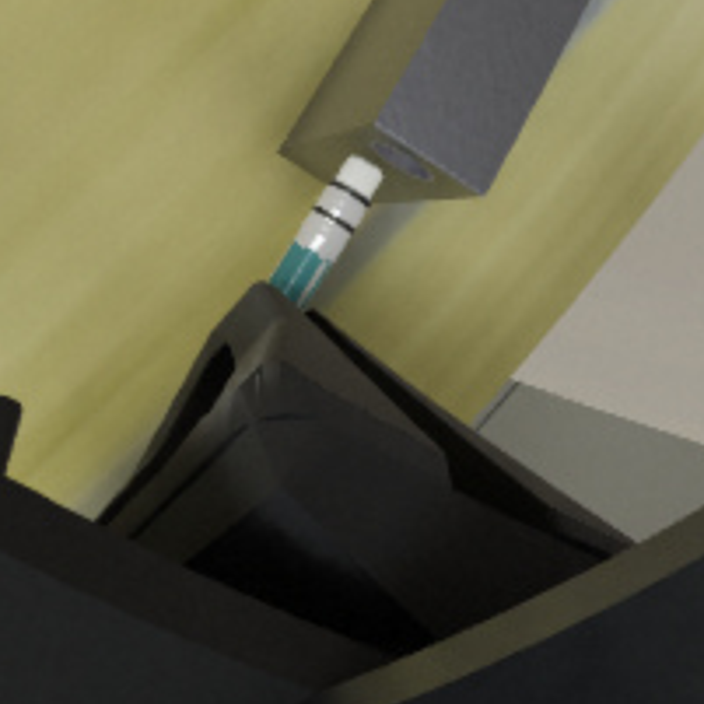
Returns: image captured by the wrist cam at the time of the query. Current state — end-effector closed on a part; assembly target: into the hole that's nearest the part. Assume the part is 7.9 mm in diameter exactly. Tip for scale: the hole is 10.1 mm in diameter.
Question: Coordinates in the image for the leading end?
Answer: (367, 164)
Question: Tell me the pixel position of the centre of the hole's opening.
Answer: (402, 161)
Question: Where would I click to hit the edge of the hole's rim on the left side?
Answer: (375, 145)
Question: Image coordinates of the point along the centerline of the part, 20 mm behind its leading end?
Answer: (303, 267)
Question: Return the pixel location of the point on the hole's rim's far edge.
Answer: (398, 166)
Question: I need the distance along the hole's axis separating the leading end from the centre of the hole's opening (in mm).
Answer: 3 mm
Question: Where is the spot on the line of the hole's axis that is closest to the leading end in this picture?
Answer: (392, 176)
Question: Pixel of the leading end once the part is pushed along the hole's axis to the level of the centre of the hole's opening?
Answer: (376, 149)
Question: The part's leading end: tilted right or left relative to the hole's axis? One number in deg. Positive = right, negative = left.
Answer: 1
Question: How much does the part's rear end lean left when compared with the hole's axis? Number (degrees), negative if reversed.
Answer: 1
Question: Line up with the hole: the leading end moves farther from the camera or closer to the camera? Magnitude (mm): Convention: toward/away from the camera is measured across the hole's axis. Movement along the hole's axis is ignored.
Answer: Hard to tell from this view: somewhere between 8 mm closer and 4 mm farther. I'd look again from closer, or from another side.
